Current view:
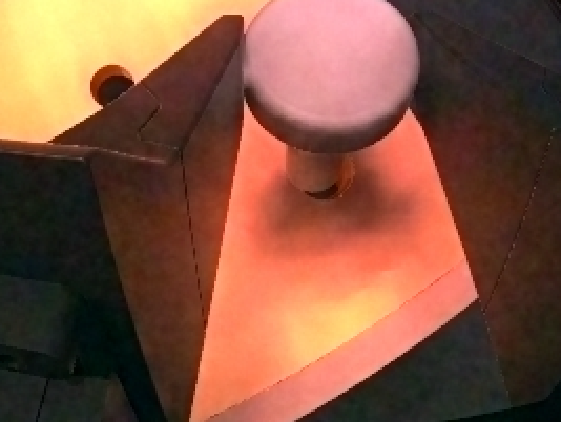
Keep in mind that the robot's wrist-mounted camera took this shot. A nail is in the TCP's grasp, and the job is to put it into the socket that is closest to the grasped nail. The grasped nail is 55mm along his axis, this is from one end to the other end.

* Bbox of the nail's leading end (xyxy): [285, 143, 340, 193]
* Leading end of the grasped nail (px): (312,167)
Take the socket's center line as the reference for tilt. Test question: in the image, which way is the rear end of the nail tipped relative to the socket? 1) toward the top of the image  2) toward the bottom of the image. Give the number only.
1
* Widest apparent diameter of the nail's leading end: 55 px
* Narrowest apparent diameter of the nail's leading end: 49 px
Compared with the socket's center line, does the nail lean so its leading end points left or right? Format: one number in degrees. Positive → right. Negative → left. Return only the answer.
6
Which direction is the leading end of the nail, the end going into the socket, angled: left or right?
right
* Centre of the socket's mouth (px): (325,170)
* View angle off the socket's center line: 13°
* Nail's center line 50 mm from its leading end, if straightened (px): (367,145)
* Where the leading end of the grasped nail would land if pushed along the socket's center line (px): (309,169)
